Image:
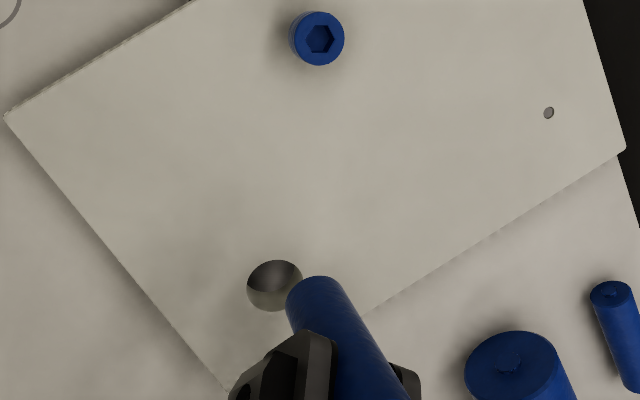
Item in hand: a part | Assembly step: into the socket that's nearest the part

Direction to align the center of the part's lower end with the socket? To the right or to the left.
left

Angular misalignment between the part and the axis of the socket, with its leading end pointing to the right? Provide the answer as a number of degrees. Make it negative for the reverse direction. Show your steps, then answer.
Leading end at (315, 302)
30 mm back along its center line: (350, 374)
If it were straight, that would be at (349, 373)
The difference has a component of 0.6 px to the right
At about 4.83 px/mm, that's 0.6 / 4.83 = 0.1 mm
Its rear end leans asin(0.1 / 30) = 0° that way
=> 0

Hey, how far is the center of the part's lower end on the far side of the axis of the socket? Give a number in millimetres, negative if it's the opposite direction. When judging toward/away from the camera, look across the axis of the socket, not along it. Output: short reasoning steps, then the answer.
Leading end at (315, 302), socket at (275, 286)
Gap along the axis ≈ 24.0 mm
Pushed straight in, it lands at (295, 262)
Its miss has a component of 14.0 px nearer to the camera
Scale that way ≈ 2.99 px/mm
Offset = 14.0 / 2.99 = 4.7 mm
=> -4.7

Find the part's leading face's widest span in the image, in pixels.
63 px

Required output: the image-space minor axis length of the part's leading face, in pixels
52 px

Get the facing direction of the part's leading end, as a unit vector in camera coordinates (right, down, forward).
[-0.26, -0.34, 0.91]
